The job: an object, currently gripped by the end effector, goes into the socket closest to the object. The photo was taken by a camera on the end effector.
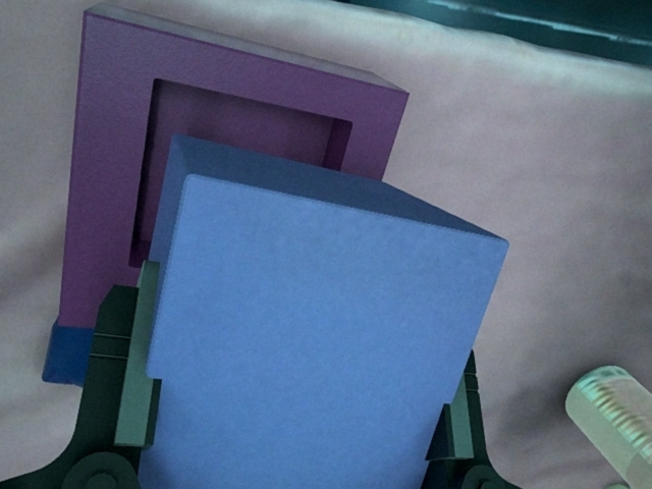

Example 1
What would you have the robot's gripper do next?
Tilt the object's rear end 5 deg left and 9 deg to the far side, pivoting on its leading end. Turn it 2 deg counterclockwise, as seen from its rear end. Shift the object 0.9 mm left and 10.0 mm to the near side. Then push it straight in.
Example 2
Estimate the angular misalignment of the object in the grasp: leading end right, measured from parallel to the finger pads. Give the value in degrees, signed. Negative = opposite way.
0
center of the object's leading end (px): [262, 263]
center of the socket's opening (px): [240, 195]
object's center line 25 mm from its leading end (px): [278, 291]
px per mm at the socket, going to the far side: 2.5
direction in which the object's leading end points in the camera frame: [-0.29, -0.29, 0.91]
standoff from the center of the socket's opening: 36.8 mm
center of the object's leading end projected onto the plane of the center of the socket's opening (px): [249, 218]
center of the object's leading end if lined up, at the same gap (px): [252, 238]
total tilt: 10 deg
